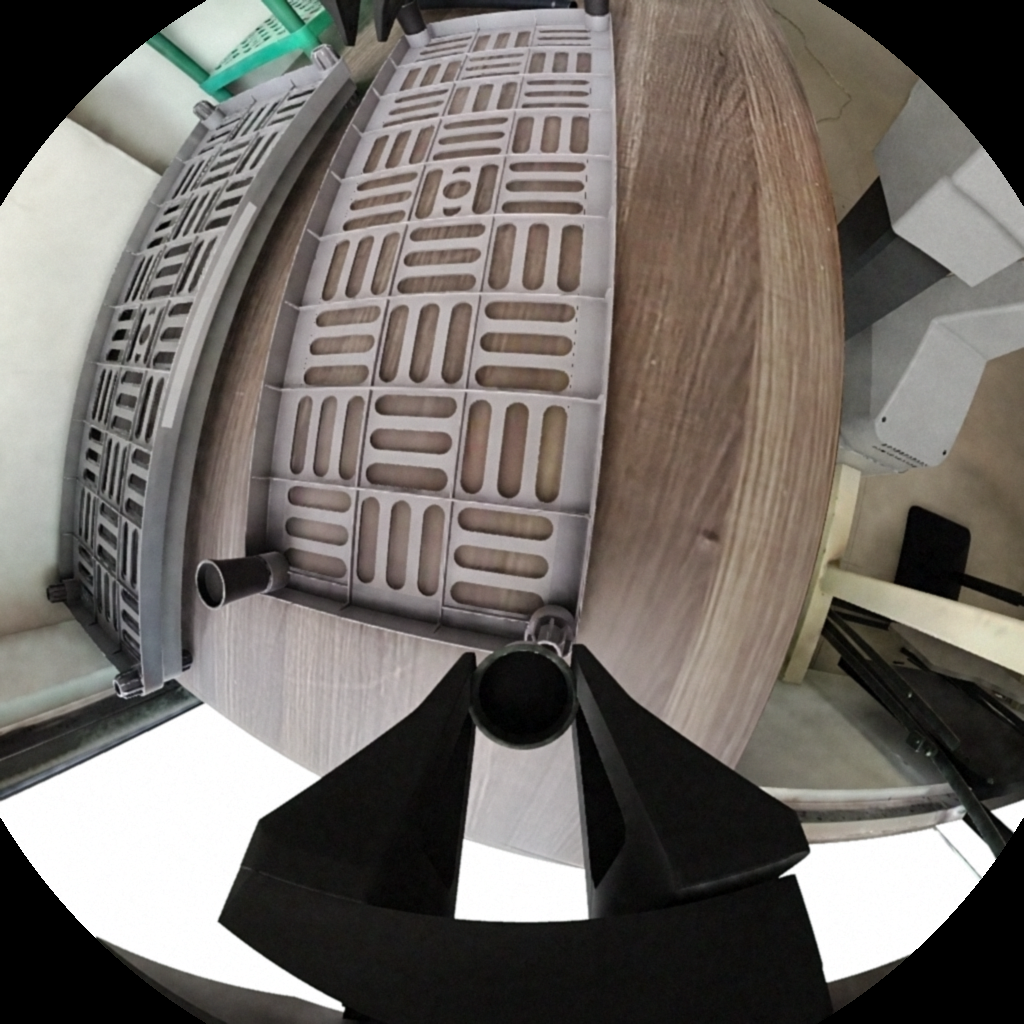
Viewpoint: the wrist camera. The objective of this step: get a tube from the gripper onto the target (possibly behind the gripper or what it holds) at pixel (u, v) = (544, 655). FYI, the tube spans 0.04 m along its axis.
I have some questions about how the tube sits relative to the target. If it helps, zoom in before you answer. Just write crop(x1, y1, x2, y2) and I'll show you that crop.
crop(410, 560, 640, 790)
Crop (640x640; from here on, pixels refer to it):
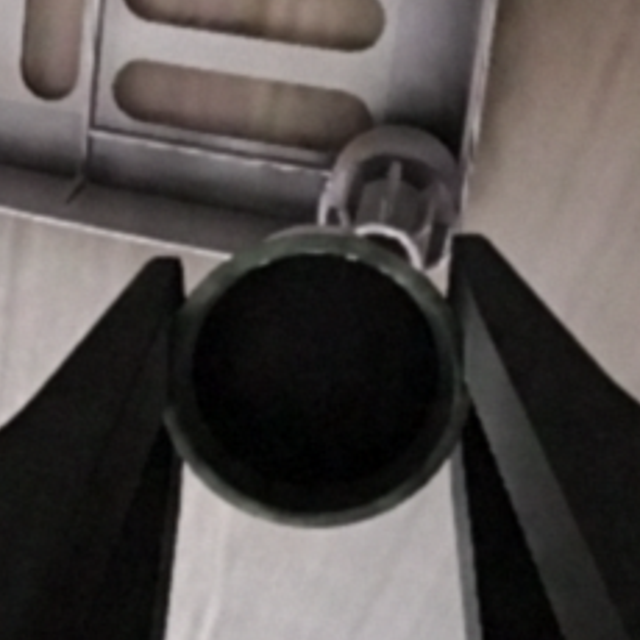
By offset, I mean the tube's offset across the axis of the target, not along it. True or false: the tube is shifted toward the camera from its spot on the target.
True
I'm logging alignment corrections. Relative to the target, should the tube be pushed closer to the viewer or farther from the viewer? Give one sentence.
It should be pushed farther from the viewer.
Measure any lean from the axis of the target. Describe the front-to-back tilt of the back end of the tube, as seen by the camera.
Leaning toward the camera
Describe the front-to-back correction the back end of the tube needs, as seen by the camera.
Leaning away from the camera
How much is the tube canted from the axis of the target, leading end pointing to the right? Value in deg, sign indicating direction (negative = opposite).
-4
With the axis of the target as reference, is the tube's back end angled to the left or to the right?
right
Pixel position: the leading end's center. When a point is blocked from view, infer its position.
(316, 313)
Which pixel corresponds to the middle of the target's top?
(375, 266)
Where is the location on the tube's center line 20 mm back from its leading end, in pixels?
(316, 344)
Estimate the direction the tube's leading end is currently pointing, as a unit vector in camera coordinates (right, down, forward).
[0.03, 0.22, 0.97]
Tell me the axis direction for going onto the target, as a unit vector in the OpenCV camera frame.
[0.17, -0.03, 0.99]
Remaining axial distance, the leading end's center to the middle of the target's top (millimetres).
34.5 mm
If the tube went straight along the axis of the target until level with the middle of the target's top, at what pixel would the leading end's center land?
(349, 222)
